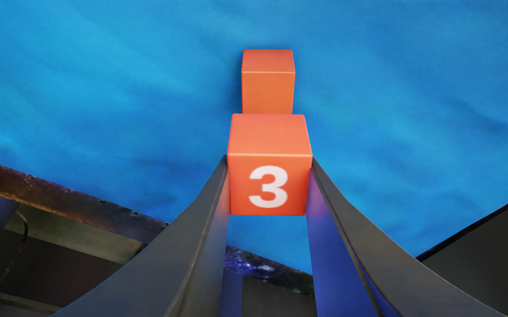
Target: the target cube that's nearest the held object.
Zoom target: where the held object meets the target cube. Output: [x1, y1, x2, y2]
[110, 0, 380, 270]
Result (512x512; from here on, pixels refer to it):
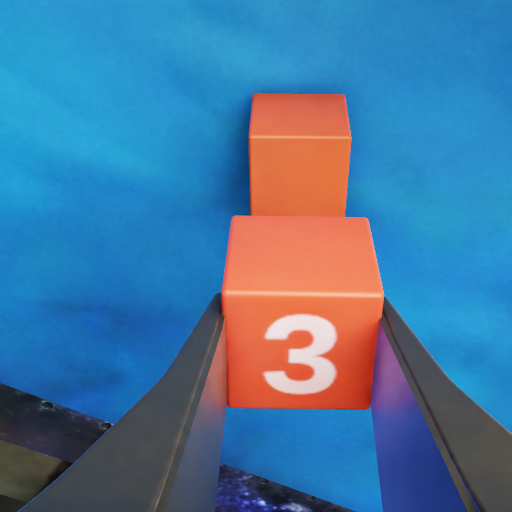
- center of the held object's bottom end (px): (298, 272)
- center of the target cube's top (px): (298, 181)
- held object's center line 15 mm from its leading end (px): (299, 310)
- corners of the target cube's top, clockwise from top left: (247, 135), (352, 136), (345, 223), (250, 222)
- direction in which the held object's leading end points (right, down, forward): [0.01, -0.58, 0.81]
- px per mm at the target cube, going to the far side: 2.9
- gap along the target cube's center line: 55.4 mm
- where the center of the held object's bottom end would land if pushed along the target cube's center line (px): (296, 154)
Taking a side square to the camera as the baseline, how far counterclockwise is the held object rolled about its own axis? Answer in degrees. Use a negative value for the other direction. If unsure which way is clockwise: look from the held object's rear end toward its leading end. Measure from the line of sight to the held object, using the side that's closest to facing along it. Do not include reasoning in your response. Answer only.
-3
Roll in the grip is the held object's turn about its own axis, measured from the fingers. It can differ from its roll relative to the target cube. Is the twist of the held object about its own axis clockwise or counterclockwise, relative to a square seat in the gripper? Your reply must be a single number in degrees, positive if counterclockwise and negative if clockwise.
0
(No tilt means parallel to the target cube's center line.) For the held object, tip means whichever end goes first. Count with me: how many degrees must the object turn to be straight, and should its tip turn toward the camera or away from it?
5 degrees, toward the camera.
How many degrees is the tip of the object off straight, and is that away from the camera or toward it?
5°, away from the camera
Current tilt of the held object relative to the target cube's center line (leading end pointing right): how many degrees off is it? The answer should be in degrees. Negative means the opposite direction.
0
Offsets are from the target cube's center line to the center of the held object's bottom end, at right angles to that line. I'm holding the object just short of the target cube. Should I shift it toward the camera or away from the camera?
I should shift it away from the camera.
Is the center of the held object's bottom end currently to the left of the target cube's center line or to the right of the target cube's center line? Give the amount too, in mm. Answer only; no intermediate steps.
0.6 mm left
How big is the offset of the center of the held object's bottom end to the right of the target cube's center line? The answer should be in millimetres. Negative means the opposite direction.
-0.6
